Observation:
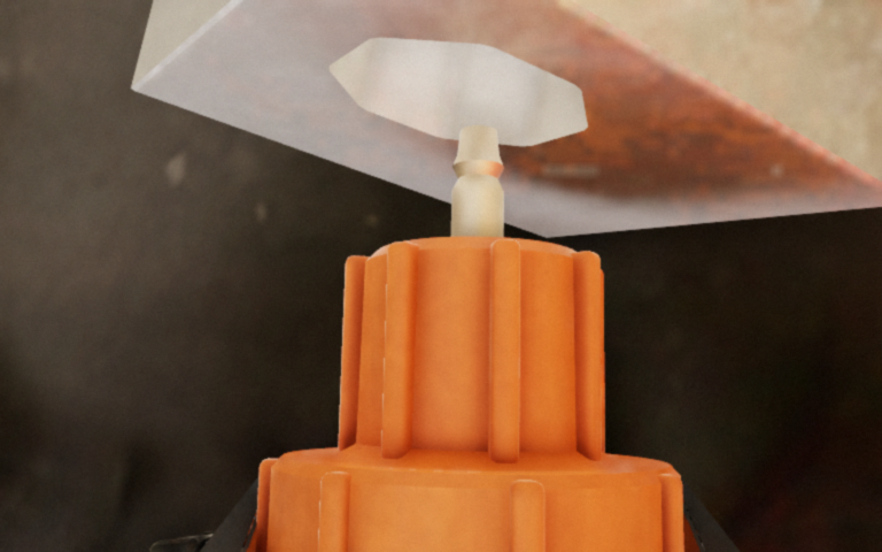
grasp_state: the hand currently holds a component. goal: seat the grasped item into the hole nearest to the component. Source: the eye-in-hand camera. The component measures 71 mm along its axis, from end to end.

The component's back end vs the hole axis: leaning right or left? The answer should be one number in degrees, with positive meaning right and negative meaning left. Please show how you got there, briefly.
Leading end at x=478, y=131
50 mm back along its center line: x=474, y=445
If it were straight, that would be at x=421, y=440
The difference has a component of 53.2 px right
At about 6.52 px/mm, that's 53.2 / 6.52 = 8.2 mm
Its back end leans asin(8.2 / 50) = 9° that way, so its leading end points left
So: 9

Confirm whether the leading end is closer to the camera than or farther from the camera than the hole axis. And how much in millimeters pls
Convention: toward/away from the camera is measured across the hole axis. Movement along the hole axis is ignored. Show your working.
Leading end at x=478, y=131, hole at x=460, y=99
Gap along the axis ≈ 4.5 mm
Pushed straight in, it lands at x=483, y=105
Its miss has a component of 1.9 px farther from the camera
Scale that way ≈ 2.25 px/mm
Offset = 1.9 / 2.25 = 0.8 mm
So: farther, 0.8 mm

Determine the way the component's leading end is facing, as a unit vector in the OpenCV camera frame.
[0.02, -0.99, 0.15]

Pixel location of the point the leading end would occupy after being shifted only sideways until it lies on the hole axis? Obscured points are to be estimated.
x=455, y=125
